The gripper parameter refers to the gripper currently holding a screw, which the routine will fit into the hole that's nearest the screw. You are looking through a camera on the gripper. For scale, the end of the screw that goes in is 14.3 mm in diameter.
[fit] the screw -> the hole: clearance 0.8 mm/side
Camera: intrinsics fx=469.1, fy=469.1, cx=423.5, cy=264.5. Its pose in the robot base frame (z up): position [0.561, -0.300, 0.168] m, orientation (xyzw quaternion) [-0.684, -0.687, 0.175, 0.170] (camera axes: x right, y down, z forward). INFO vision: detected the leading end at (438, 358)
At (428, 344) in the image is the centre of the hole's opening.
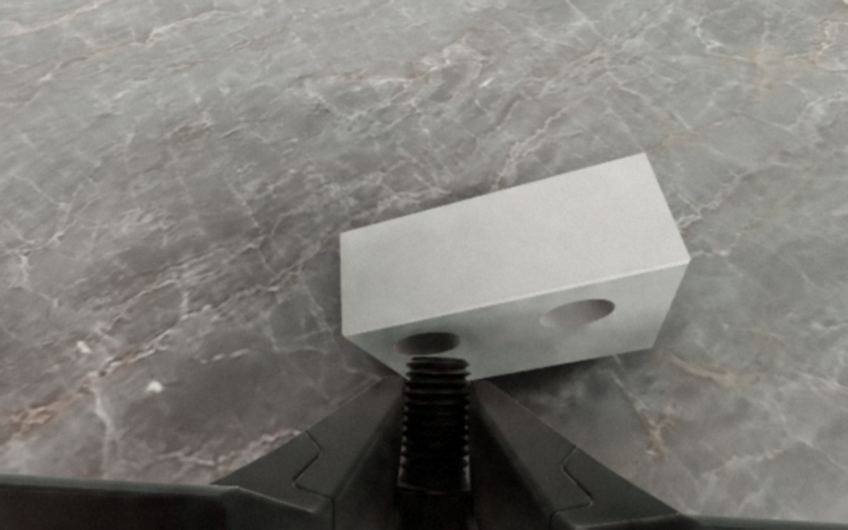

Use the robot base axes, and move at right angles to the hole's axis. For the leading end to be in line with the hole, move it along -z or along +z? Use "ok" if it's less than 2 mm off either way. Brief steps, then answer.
Move right ≈ -2.0 mm, along [-0.11, 0.99, 0.05]
Move farther from the camera ≈ 4.9 mm, along [-0.01, 0.05, -1.00]
z: -2.0 × 0.05 + 4.9 × -1.0 = -5.0 mm
So: -z
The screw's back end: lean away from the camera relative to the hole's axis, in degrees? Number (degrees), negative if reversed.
13
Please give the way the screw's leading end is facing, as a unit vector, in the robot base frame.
[-0.97, 0.05, 0.23]
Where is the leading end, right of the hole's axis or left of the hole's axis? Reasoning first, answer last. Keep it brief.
Leading end at (438, 358), hole at (428, 344)
Gap along the axis ≈ 5.1 mm
Pushed straight in, it lands at (435, 336)
Its miss has a component of 8.6 px right
Scale that way ≈ 4.4 px/mm
Offset = 8.6 / 4.4 = 2.0 mm
So: Right
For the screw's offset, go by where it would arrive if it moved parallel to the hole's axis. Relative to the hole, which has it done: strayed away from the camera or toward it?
toward
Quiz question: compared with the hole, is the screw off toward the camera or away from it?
Toward it
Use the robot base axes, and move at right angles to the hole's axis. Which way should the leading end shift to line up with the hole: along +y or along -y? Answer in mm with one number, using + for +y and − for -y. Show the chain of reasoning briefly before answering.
Move right ≈ -2.0 mm, along [-0.11, 0.99, 0.05]
Move farther from the camera ≈ 4.9 mm, along [-0.01, 0.05, -1.00]
y: -2.0 × 0.99 + 4.9 × 0.05 = -1.7 mm
So: -1.7
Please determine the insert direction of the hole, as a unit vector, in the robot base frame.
[-0.99, -0.11, 0.00]
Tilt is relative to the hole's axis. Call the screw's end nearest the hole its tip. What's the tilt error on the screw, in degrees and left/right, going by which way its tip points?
10° right
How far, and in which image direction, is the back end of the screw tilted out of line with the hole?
10° to the left
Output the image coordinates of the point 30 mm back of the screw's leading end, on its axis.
(431, 510)
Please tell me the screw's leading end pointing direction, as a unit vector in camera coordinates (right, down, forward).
[0.05, -0.97, 0.26]
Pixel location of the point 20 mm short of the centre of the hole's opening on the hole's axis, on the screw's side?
(438, 434)
